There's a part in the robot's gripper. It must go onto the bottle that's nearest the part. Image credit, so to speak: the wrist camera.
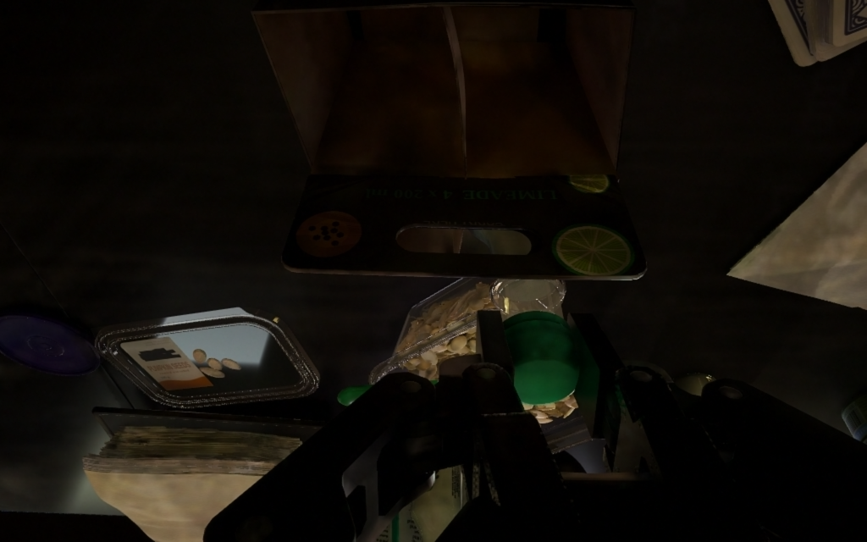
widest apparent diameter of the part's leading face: 78 px
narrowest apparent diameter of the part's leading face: 50 px
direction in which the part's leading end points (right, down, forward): [0.02, -0.67, 0.74]
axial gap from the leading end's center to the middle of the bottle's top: 4 mm
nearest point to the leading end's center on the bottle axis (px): [533, 340]
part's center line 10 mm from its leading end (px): [536, 361]
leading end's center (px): [532, 336]

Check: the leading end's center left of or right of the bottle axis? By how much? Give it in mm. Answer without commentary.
0 mm
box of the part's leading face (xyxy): [493, 310, 571, 360]

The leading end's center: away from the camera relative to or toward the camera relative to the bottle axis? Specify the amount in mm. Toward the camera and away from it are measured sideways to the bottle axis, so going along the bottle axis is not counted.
2 mm toward
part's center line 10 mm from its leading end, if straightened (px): [535, 362]
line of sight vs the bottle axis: 53°
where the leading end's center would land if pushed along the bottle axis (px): [530, 325]

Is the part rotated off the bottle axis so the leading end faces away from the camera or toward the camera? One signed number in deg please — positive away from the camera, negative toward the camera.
3

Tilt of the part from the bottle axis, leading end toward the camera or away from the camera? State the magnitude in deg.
3° away
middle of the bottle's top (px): [532, 329]
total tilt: 4°
